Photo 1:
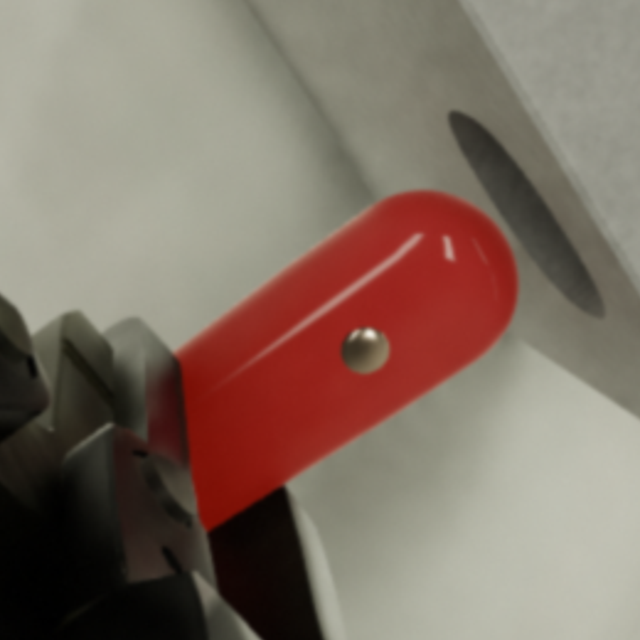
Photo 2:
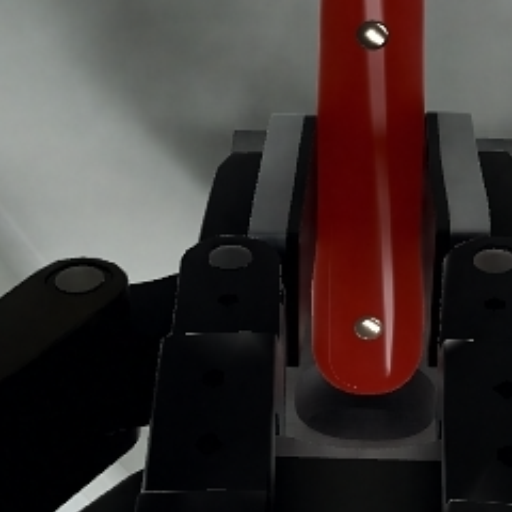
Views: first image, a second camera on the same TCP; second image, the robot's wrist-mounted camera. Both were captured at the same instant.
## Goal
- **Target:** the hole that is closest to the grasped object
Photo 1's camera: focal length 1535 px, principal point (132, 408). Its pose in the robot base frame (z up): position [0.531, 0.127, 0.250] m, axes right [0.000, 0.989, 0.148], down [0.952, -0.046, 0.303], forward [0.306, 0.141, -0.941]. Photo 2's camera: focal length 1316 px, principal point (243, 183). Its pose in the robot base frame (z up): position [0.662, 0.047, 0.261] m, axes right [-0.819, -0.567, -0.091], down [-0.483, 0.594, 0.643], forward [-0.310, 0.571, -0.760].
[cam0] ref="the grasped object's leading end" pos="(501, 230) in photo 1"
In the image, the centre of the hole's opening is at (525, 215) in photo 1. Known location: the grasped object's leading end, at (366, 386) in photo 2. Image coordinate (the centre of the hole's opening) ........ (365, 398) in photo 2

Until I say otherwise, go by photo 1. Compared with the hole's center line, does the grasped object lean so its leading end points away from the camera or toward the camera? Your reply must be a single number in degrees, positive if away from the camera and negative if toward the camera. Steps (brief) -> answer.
If it were straight, the grasped object would be seen about 79° from end-on
It's seen about 89° from end-on
Its back end leans 89 - 79 = 10° away from the camera, so its leading end points toward the camera
Final answer: -10
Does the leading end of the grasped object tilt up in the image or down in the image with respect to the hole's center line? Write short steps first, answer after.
Leading end at (501, 230)
30 mm back along its center line: (244, 406)
If it were straight, that would be at (246, 418)
The difference has a component of 11.5 px up in the image
At about 10.23 px/mm, that's 11.5 / 10.23 = 1.1 mm
Its back end leans asin(1.1 / 30) = 2° that way, so its leading end points down in the image
Final answer: down
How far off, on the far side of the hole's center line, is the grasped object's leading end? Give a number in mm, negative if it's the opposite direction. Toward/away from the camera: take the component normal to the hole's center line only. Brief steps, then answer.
Photo 1: leading end at (501, 230), hole at (525, 215)
Photo 2: leading end at (366, 386), hole at (365, 398)
Let g be the gap along the axis, d the offset away from photo 1's camera, and s the offset downward in photo 1
s ≈ -0.2 mm
In photo 1 it looks 2.6 mm out along the axis: 0.98 g + 0.21 d = 2.6
In photo 2 it looks 2.0 mm out along the axis: 0.65 g + 0.69 d - 0.3 s = 2.0
Solving: g = 2.6 mm, d = 0.4 mm
Final answer: 0.4
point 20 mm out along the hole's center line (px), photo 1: (354, 342)
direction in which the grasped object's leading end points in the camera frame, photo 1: [0.80, -0.56, -0.24]
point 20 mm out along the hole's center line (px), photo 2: (370, 315)
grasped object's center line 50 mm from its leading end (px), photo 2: (370, 122)
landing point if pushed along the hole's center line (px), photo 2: (365, 396)
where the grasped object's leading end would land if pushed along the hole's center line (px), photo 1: (523, 214)
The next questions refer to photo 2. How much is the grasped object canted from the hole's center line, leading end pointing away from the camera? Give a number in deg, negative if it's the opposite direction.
-10
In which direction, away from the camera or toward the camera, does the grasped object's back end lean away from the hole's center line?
away
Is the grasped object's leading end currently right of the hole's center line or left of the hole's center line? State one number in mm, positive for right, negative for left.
0.0
